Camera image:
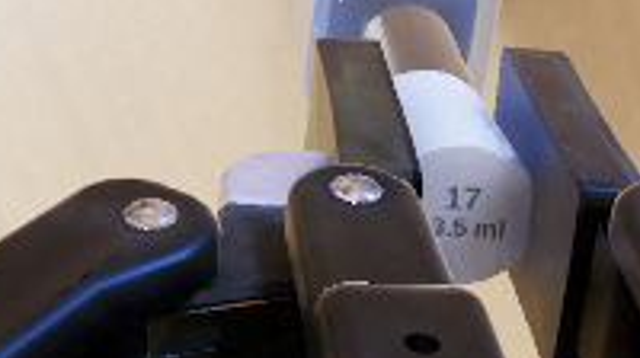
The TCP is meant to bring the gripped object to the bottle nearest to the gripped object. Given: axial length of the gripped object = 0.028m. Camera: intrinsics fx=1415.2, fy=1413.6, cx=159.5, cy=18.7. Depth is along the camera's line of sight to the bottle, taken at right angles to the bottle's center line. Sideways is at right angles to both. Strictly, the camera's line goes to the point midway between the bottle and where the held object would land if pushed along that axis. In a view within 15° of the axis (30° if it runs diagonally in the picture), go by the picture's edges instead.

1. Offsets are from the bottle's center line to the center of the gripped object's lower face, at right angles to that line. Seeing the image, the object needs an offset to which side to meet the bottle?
The right

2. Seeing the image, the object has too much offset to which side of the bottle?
The left

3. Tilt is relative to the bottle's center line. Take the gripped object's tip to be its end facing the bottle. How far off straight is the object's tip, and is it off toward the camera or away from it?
6°, away from the camera

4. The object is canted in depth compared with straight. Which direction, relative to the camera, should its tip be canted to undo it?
Toward the camera

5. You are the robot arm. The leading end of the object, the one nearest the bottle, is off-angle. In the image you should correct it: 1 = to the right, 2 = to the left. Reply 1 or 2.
1
